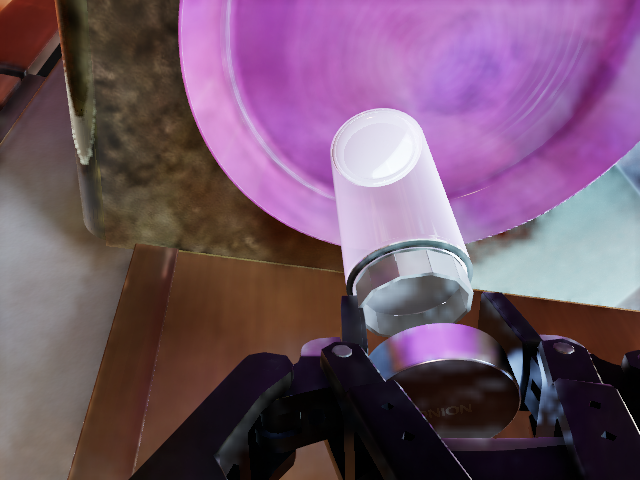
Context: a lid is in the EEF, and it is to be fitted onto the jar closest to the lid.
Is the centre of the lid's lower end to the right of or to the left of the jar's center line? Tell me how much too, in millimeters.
0.6 mm right
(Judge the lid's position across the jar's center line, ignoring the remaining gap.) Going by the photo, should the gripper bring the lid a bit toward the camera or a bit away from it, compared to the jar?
A bit toward the camera, 4.4 mm.
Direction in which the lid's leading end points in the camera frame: [0.00, -0.57, 0.82]
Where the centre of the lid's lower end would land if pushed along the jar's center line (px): (419, 315)
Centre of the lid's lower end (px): (433, 374)
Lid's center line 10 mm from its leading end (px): (440, 402)
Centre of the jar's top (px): (415, 308)
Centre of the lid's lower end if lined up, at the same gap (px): (430, 368)
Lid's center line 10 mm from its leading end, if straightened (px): (441, 406)
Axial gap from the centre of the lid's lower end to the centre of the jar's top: 21.1 mm
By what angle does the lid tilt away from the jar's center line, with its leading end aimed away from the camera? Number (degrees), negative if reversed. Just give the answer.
13
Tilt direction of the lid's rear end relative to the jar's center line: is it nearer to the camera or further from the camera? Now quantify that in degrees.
13 deg nearer
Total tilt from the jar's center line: 13 deg
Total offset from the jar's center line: 4.5 mm
